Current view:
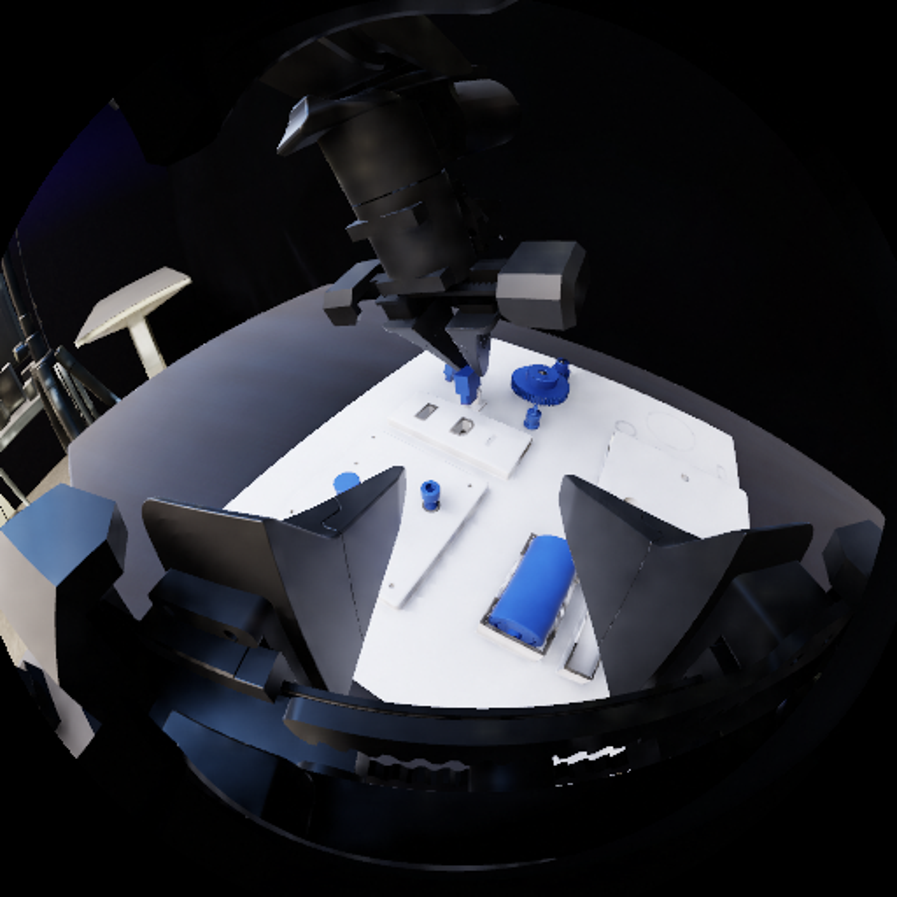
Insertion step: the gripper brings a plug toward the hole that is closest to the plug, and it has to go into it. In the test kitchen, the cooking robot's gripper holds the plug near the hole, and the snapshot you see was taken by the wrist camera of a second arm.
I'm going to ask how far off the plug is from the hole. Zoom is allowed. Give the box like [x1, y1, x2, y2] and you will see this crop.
[390, 300, 570, 480]
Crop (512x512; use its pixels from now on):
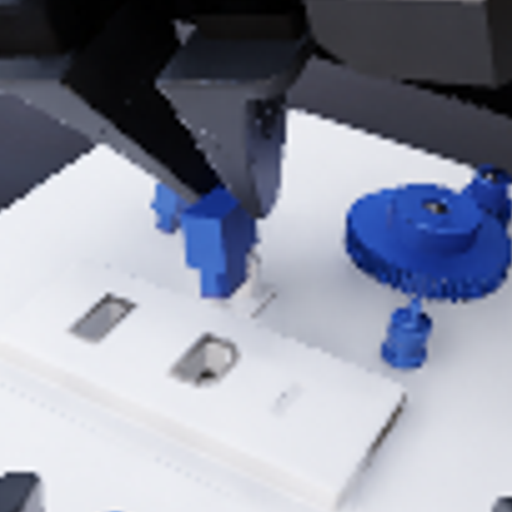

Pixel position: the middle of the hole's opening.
(207, 361)

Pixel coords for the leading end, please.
(227, 286)

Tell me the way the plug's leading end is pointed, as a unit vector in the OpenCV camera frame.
[0.14, 0.81, 0.58]

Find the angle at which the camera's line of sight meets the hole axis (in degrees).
49°

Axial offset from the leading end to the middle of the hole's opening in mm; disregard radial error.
22.4 mm

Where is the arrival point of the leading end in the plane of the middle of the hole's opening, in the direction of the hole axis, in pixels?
(222, 346)

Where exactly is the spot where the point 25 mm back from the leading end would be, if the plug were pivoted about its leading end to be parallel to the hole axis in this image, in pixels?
(233, 213)

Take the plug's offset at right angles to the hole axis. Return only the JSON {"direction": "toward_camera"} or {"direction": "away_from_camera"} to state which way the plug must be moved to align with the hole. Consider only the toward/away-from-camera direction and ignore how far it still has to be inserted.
{"direction": "toward_camera"}

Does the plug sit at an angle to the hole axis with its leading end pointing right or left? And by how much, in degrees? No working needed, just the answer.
Right, 10°

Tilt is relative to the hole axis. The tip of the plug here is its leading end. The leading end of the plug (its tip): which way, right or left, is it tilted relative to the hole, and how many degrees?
Right, 10°
